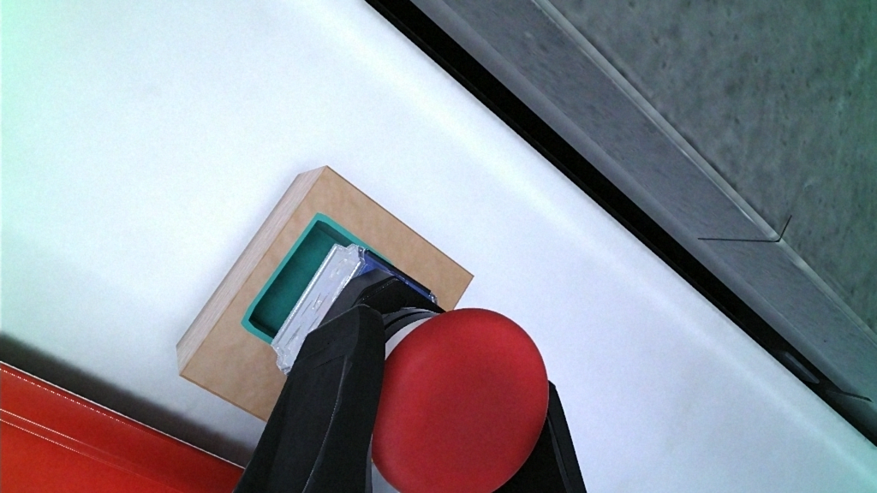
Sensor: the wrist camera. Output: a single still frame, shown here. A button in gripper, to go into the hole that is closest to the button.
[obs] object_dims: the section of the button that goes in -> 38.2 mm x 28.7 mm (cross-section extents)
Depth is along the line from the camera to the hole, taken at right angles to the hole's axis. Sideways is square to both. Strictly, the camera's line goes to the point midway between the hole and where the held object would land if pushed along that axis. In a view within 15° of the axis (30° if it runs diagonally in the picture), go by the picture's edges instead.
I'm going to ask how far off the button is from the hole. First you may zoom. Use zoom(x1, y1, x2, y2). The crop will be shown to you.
zoom(150, 53, 590, 493)
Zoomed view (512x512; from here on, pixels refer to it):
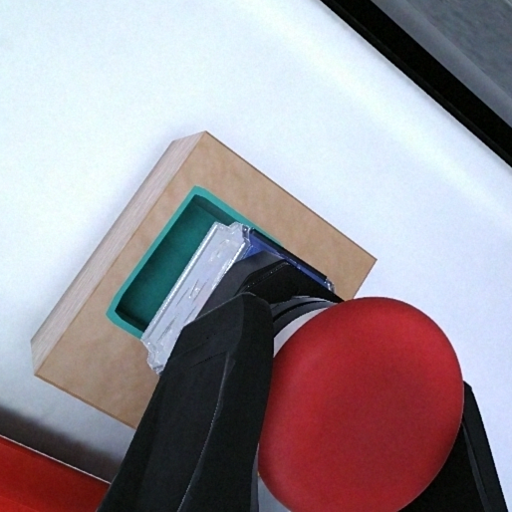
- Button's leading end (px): (224, 306)
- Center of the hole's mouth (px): (199, 280)
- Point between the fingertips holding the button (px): (341, 355)
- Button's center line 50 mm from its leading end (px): (310, 373)
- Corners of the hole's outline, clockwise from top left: (195, 190), (280, 251), (204, 369), (110, 312)
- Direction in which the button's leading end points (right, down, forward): [-0.46, -0.15, 0.88]
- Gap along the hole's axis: 34 mm
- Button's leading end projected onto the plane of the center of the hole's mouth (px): (193, 289)
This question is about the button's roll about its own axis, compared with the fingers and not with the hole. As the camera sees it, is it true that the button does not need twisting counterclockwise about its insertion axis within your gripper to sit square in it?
No
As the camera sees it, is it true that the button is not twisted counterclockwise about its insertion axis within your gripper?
Yes
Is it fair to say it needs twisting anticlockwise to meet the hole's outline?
No
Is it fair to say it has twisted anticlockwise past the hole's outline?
Yes
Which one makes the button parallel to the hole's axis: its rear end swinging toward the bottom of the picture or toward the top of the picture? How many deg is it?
Up, 3.6 degrees
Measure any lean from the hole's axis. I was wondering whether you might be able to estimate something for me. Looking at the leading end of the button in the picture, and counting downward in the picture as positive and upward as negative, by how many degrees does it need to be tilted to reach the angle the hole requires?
+3.6°
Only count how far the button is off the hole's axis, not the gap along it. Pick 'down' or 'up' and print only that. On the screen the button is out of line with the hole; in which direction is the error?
down
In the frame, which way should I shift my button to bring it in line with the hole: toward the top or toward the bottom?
top
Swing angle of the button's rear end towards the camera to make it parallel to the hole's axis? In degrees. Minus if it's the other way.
5.5
